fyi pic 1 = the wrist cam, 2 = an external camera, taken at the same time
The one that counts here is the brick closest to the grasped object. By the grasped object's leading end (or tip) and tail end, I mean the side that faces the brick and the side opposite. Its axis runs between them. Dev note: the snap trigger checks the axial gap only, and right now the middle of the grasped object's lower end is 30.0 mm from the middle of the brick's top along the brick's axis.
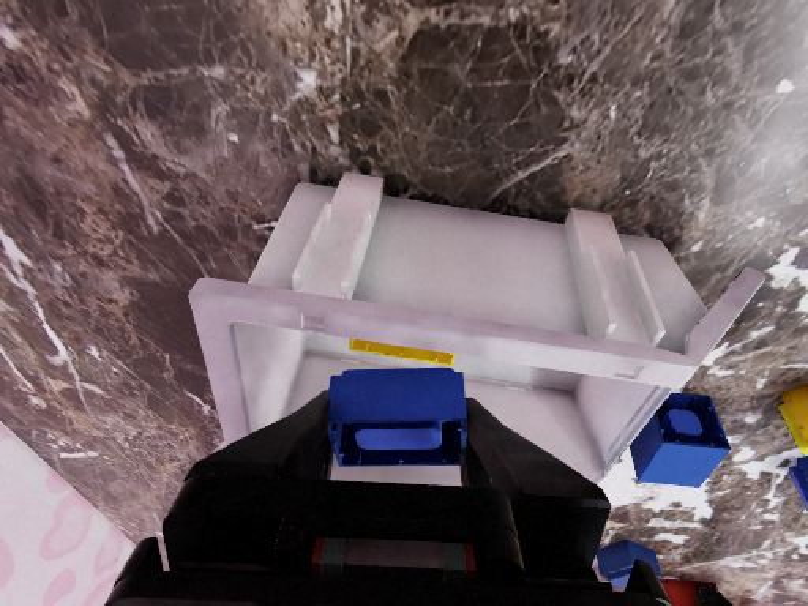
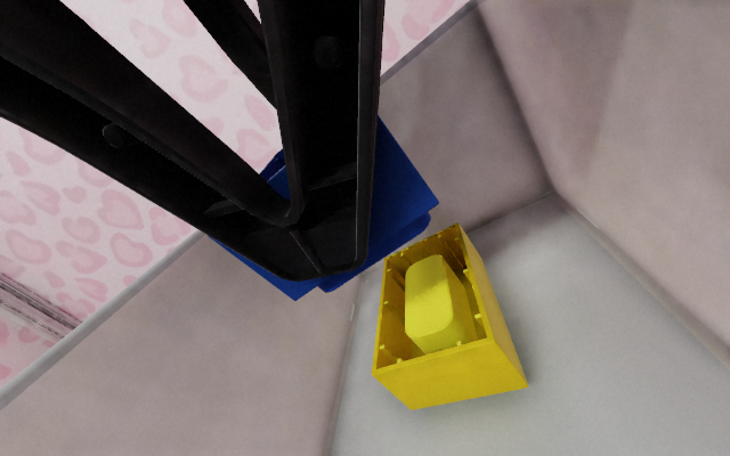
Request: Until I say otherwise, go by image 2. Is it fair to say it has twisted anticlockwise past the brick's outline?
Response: Yes

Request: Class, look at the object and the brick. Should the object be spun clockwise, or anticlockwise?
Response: clockwise

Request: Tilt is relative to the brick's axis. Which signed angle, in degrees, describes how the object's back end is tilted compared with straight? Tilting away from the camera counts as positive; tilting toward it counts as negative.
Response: -4°

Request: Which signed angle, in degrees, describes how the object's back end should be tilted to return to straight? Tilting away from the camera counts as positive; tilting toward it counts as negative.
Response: +4°

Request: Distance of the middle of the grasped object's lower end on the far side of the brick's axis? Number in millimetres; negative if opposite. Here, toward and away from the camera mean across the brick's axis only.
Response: -2

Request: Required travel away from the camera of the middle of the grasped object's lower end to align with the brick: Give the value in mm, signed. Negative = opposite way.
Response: 2
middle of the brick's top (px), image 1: (404, 335)
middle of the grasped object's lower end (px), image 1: (400, 389)
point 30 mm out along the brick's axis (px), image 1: (395, 391)
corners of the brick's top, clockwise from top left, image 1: (350, 299), (466, 318), (453, 367), (348, 350)
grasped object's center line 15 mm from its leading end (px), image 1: (399, 422)
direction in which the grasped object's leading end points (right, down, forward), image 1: [0.03, -0.70, 0.71]
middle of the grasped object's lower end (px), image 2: (367, 213)
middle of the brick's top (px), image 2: (421, 285)
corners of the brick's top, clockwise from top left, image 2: (384, 257), (458, 221), (496, 341), (370, 376)
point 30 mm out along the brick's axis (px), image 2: (363, 213)
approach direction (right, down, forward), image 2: [0.59, 0.72, 0.36]
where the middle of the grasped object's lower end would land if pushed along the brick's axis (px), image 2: (426, 287)
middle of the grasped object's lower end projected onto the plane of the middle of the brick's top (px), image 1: (408, 333)

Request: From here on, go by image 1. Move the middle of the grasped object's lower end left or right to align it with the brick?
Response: left

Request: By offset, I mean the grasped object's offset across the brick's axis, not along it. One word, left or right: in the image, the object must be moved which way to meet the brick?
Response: left

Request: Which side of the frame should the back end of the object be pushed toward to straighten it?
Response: Left

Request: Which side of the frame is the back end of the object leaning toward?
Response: Right
